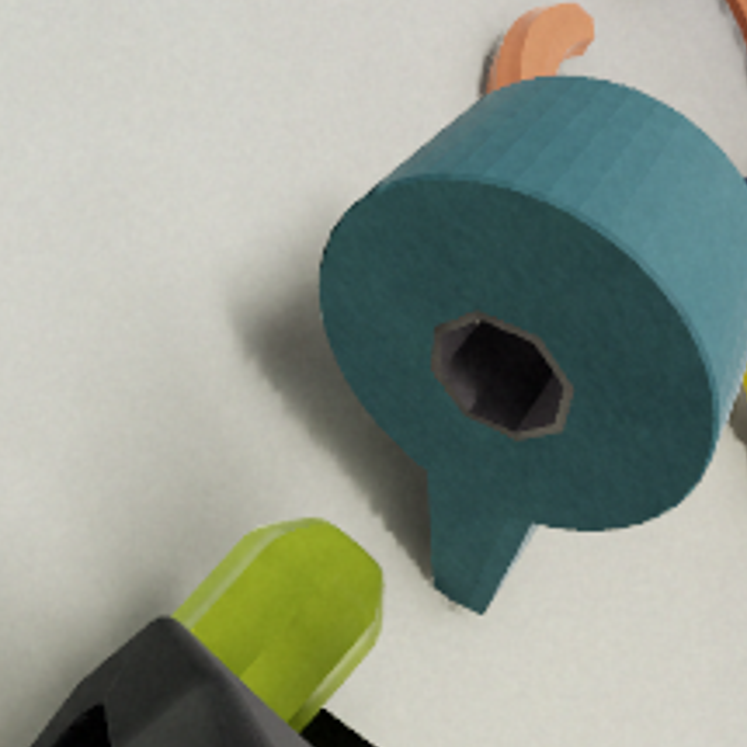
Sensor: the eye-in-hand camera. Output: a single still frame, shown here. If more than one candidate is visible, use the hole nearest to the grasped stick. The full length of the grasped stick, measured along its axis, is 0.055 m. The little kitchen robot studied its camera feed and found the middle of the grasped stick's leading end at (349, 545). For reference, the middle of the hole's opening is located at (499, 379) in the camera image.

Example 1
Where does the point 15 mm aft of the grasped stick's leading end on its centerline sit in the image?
(263, 643)

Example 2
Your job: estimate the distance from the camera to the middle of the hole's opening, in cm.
11.6 cm

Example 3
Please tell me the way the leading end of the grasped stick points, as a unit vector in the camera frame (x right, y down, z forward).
[0.64, -0.69, 0.35]

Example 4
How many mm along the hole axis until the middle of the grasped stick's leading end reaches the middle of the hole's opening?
37.1 mm

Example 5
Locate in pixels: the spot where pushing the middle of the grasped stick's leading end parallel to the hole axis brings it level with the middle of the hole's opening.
(498, 352)

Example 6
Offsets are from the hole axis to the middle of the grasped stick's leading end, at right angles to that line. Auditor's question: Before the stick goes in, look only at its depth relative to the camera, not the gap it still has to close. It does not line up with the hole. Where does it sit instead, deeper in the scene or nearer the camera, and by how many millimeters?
Nearer the camera, 4.6 mm

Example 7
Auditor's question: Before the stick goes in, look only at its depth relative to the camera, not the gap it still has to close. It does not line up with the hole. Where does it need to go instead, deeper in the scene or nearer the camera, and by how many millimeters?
Deeper in the scene, 4.6 mm

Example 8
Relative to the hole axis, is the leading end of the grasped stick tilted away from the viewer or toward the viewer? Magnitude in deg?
toward, 15°

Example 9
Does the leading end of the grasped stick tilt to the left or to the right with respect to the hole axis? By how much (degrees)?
right, 2°
